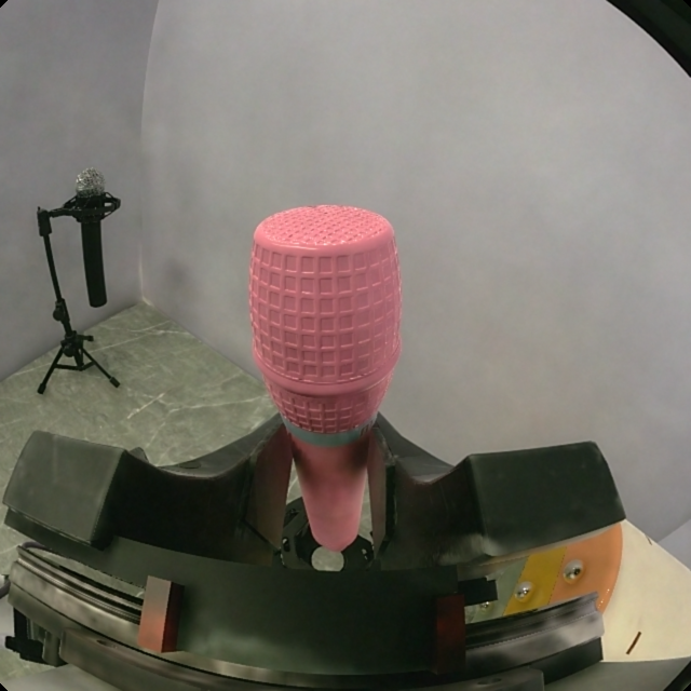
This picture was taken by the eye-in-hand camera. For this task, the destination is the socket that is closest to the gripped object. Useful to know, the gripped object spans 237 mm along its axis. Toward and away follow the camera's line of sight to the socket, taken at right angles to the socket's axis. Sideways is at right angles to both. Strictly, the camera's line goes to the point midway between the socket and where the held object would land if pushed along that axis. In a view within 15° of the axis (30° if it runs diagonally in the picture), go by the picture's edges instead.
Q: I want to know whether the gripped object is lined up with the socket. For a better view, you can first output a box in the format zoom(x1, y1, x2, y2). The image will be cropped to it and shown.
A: zoom(280, 490, 390, 600)
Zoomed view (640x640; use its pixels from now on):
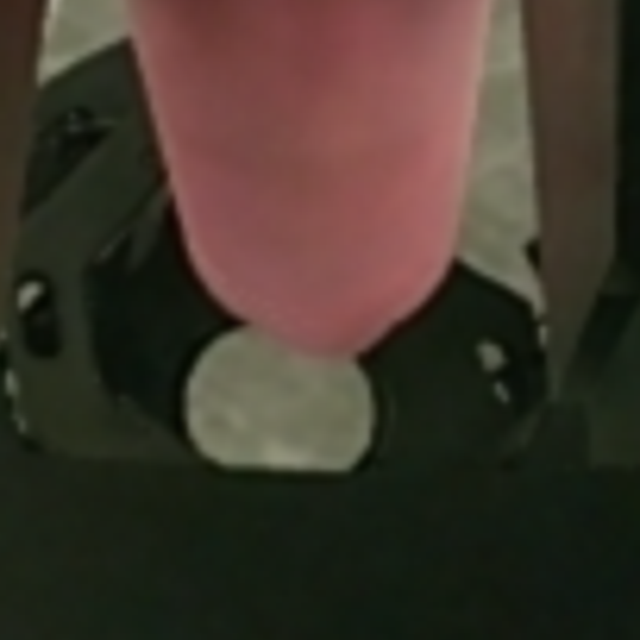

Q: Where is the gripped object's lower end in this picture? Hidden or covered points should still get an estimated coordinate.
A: [326, 306]

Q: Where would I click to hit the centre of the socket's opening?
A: [282, 402]

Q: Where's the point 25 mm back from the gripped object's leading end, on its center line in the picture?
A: [322, 249]

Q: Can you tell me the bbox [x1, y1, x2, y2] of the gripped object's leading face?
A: [263, 251, 388, 363]

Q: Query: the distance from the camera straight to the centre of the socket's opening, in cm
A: 29.7 cm

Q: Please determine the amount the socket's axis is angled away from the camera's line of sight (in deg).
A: 17.6

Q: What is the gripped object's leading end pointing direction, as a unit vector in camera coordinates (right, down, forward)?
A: [-0.01, 0.78, 0.63]

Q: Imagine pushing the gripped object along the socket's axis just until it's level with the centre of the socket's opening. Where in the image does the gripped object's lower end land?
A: [290, 358]

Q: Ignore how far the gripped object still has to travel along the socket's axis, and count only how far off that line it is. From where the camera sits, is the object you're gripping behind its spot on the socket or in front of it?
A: Behind

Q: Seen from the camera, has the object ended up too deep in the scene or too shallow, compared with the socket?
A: Too deep

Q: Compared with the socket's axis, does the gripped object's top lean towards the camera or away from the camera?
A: Towards

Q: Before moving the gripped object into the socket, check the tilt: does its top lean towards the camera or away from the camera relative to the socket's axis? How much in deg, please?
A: 6.6 degrees towards

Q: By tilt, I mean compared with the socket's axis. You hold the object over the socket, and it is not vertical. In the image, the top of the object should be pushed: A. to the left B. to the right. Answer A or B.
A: B

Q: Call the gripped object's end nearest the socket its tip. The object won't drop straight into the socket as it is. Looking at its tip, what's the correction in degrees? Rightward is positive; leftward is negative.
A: -10.0°
